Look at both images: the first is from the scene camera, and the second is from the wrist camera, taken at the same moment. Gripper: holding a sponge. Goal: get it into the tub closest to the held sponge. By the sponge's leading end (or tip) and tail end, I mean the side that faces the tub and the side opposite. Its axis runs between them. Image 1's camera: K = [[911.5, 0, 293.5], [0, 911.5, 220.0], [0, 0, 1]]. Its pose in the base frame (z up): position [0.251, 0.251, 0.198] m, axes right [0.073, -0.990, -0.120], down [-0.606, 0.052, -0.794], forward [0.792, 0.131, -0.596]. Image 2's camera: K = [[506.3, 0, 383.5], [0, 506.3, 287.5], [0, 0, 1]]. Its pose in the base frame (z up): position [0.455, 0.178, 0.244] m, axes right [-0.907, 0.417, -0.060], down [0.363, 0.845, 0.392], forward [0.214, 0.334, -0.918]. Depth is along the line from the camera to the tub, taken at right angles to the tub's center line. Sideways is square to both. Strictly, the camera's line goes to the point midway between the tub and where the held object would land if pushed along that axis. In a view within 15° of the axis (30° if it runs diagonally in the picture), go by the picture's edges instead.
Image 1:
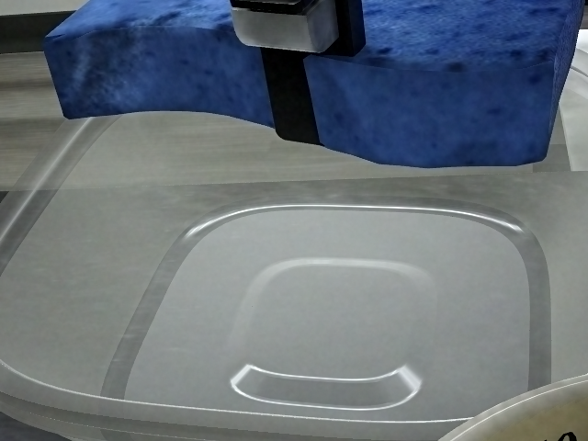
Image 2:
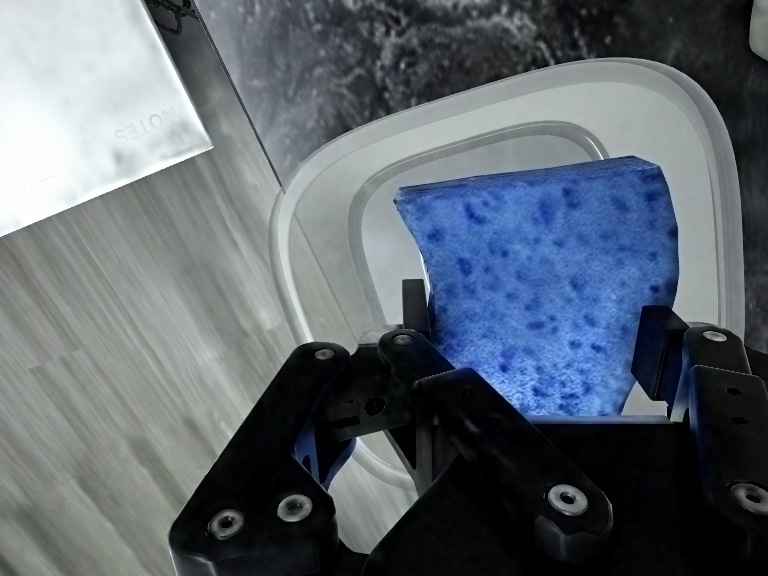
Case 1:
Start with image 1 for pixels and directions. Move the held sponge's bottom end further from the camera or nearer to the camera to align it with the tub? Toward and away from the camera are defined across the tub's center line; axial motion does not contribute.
Further
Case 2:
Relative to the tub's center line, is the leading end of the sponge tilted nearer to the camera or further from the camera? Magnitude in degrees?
Nearer, 1°
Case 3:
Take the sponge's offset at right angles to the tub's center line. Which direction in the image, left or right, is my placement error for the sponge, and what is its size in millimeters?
Right, 8.0 mm
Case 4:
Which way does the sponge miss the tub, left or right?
right
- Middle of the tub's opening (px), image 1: (314, 184)
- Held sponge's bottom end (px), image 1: (331, 69)
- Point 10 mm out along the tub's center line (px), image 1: (310, 153)
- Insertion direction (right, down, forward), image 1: [0.12, 0.79, 0.60]
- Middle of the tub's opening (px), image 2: (507, 314)
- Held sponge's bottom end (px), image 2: (516, 339)
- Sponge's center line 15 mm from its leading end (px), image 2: (524, 363)
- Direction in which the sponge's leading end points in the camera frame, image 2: [0.06, -0.40, 0.91]
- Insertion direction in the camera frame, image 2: [0.06, -0.39, 0.92]
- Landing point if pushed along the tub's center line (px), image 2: (500, 297)
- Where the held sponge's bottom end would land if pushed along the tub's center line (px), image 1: (343, 182)
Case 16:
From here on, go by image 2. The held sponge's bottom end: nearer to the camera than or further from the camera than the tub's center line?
Nearer
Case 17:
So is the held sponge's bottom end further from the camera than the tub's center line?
No
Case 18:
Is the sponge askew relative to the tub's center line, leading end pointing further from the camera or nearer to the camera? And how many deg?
Nearer, 1°
